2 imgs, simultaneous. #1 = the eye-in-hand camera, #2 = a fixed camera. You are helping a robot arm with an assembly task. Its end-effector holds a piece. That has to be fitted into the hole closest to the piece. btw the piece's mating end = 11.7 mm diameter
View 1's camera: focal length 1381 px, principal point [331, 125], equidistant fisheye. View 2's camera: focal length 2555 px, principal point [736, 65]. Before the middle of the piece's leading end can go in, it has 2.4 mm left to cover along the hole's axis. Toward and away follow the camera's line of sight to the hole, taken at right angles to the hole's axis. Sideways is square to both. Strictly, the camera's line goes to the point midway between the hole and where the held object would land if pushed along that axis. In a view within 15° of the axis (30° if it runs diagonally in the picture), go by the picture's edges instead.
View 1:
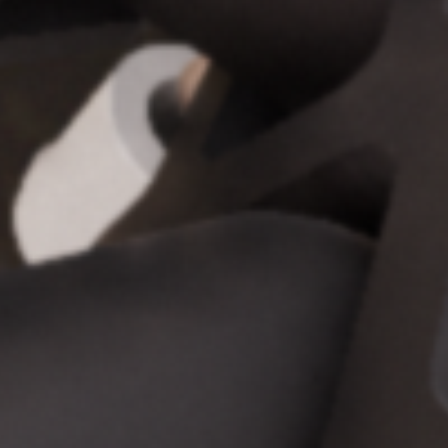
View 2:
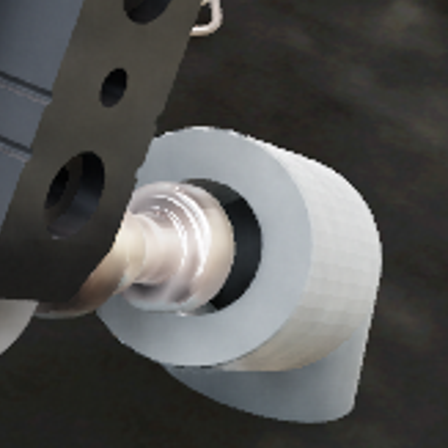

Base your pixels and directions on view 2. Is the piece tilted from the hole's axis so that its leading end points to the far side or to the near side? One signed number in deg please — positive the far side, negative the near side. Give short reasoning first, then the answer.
If it were straight, the piece would be seen about 17° from end-on
It's seen about 32° from end-on
Its rear end leans 32 - 17 = 15° to the far side, so its leading end points to the near side
Answer: -15
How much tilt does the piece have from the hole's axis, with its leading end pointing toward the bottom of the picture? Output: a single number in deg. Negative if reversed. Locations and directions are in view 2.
-6
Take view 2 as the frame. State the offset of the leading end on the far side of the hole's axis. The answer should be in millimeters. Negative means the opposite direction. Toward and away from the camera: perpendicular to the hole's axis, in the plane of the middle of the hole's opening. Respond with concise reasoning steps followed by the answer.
View 2: leading end at [185, 247], hole at [195, 247]
View 1: leading end at [207, 112], hole at [195, 123]
Let g be the gap along the axis, d the offset away from view 2's camera, and s the offset downward in view 2
s ≈ 0.2 mm
In view 2 it looks 0.9 mm out along the axis: 0.29 g + 0.96 d = 0.9
In view 1 it looks 1.8 mm out along the axis: 0.7 g + 0.25 d + 0.67 s = 1.8
Solving: g = 2.3 mm, d = 0.2 mm
Answer: 0.2
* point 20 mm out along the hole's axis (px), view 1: [287, 24]
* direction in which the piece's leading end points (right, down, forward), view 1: [-0.75, 0.46, 0.48]
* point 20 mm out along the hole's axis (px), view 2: [126, 233]
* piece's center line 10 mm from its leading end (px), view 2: [121, 248]
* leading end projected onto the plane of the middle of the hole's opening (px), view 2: [192, 248]
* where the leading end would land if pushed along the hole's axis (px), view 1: [197, 123]
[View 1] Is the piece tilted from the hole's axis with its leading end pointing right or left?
left
